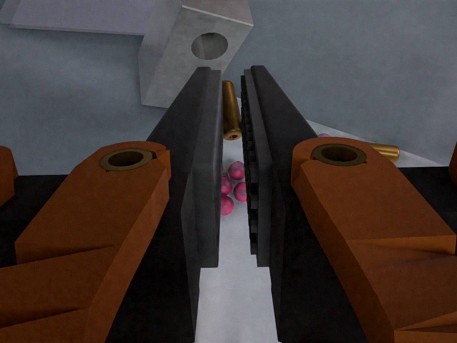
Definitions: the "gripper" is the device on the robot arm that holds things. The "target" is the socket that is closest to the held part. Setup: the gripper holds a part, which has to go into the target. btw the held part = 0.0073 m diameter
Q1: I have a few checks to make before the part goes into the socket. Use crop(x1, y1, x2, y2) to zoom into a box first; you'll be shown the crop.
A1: crop(130, 10, 300, 180)
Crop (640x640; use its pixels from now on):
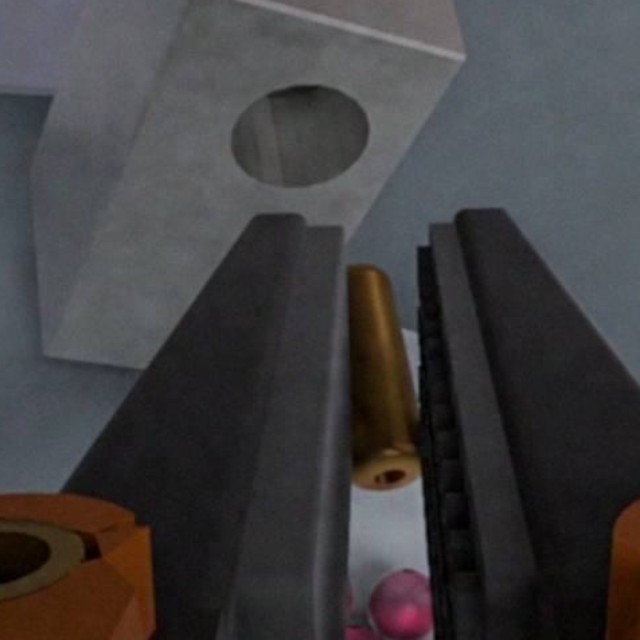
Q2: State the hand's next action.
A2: Tilt the part's tail end 4 degrees nearer to the camera, pivoting on its leading end. Move the part 2.1 mm to the left and 2.1 mm nearer to the camera. Then push it straight in.
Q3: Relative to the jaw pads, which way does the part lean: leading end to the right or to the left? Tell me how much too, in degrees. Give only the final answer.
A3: Left, 9 degrees
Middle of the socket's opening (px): [300, 138]
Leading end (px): [350, 282]
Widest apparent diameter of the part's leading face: 81 px
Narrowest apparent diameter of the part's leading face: 45 px
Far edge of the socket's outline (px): [309, 186]
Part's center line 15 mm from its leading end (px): [380, 430]
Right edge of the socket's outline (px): [369, 125]
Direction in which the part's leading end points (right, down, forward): [-0.18, -0.93, 0.33]
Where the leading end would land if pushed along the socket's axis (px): [325, 150]
